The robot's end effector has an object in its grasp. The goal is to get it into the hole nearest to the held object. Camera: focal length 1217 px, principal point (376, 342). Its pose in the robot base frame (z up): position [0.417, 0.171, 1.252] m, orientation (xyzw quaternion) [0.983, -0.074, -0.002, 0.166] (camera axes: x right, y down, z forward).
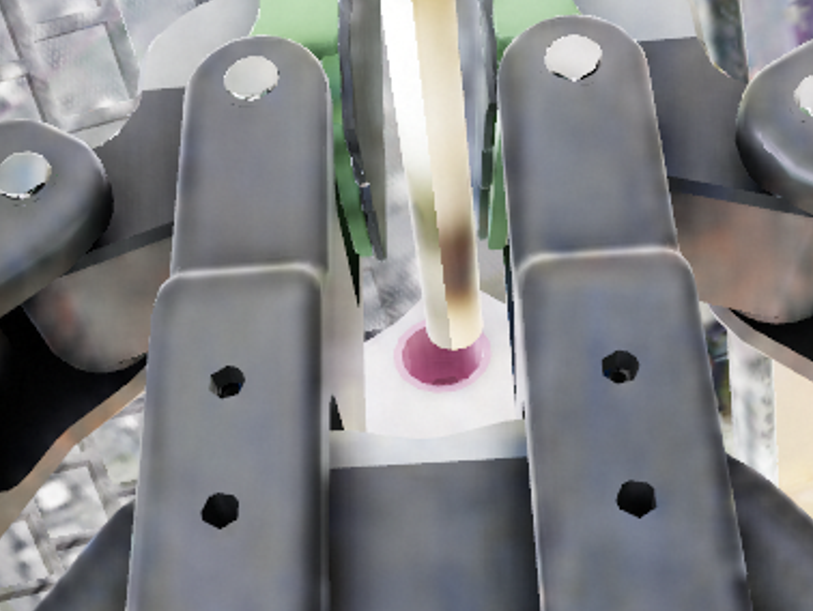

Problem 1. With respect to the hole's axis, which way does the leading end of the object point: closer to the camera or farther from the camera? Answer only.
farther

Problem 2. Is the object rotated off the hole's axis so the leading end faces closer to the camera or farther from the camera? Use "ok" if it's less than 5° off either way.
ok

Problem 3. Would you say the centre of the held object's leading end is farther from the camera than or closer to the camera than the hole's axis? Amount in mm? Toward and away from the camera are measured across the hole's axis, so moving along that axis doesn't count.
0 mm

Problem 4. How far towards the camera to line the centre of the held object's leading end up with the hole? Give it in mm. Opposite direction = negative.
0

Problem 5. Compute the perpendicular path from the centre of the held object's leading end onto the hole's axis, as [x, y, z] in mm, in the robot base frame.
[-2.5, 0.0, 0.0]

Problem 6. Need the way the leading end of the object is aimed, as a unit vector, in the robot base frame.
[0.01, -0.82, -0.57]

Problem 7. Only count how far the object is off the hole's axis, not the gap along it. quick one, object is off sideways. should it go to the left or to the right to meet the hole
to the left

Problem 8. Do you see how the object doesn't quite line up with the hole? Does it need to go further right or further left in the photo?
It needs to go further left.

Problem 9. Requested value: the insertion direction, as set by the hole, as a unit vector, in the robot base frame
[0.00, -0.86, -0.52]

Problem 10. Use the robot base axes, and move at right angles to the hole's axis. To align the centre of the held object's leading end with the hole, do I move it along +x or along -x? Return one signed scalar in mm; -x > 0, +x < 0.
2

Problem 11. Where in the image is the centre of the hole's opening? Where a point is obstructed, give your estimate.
(442, 353)

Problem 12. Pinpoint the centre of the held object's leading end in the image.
(454, 326)

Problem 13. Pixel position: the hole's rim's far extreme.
(438, 322)

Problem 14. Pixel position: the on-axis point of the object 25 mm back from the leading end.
(443, 223)

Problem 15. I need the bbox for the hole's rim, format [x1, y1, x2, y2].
[402, 322, 482, 385]

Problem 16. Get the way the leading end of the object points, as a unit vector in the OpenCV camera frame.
[0.11, 0.58, 0.80]

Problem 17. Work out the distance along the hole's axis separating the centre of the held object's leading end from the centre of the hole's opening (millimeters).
6

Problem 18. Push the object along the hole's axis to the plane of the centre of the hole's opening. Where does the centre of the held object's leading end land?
(457, 351)
